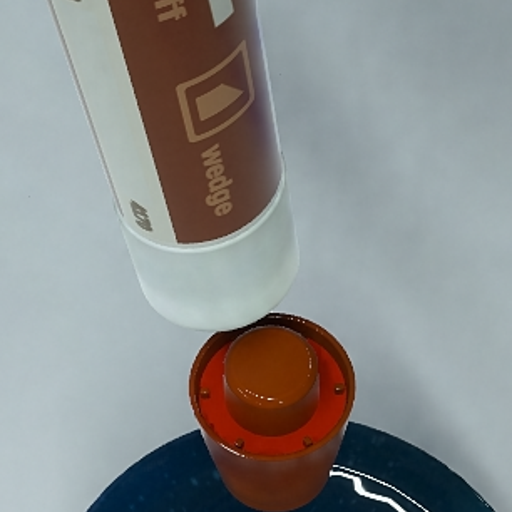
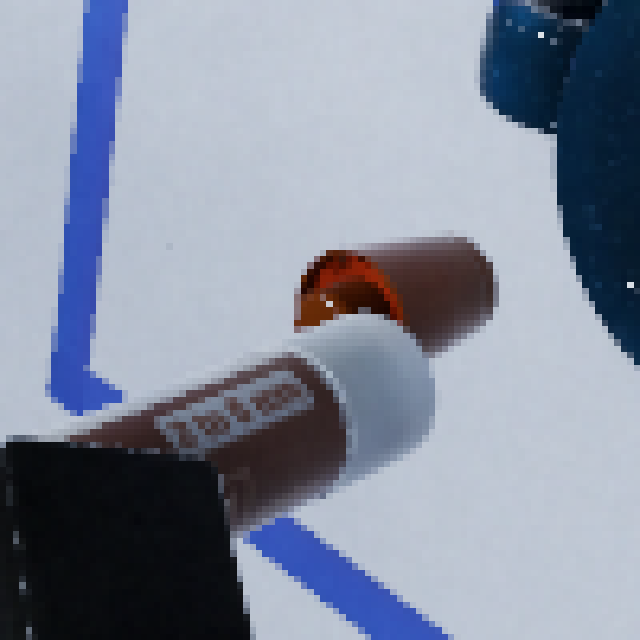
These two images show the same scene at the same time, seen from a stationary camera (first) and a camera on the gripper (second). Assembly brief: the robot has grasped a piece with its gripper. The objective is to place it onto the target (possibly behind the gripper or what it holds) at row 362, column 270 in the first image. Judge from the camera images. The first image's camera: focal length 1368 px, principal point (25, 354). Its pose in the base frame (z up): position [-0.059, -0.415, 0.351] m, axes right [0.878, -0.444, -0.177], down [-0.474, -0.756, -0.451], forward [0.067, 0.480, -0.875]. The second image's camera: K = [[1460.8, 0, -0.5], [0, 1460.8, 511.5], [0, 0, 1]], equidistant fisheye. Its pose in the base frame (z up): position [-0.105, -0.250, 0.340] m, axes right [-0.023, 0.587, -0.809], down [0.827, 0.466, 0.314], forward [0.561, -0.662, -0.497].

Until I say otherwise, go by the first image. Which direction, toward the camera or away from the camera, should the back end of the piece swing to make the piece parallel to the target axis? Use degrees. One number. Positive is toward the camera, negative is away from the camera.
+3
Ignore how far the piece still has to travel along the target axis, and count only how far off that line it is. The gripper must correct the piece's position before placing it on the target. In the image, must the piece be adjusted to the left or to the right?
To the right
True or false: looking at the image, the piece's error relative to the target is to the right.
False
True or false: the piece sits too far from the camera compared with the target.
True
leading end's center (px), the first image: (218, 264)
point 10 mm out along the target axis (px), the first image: (268, 320)
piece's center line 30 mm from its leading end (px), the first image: (175, 92)
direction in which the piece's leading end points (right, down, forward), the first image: [0.25, 0.49, 0.84]
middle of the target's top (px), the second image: (320, 333)
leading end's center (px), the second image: (374, 386)
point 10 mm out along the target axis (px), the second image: (264, 353)
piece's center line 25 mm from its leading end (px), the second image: (237, 446)
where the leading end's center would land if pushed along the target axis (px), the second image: (392, 379)
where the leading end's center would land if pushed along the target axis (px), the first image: (220, 279)
